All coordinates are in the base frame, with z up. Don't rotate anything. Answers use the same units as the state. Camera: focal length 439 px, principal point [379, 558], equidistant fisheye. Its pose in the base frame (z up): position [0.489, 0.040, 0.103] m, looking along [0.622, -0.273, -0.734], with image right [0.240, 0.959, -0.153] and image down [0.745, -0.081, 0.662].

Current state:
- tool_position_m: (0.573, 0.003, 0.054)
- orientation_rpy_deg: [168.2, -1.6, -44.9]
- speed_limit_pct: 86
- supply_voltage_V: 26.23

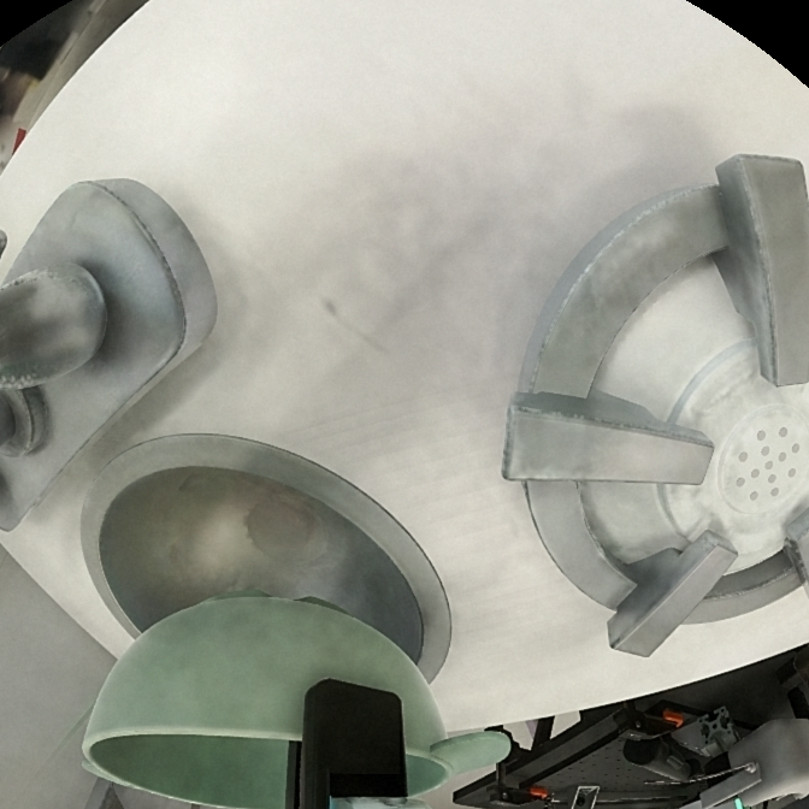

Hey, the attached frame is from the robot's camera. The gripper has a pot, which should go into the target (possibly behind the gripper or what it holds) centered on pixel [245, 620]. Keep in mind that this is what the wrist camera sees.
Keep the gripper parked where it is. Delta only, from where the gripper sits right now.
(0.000, 0.000, 0.000)
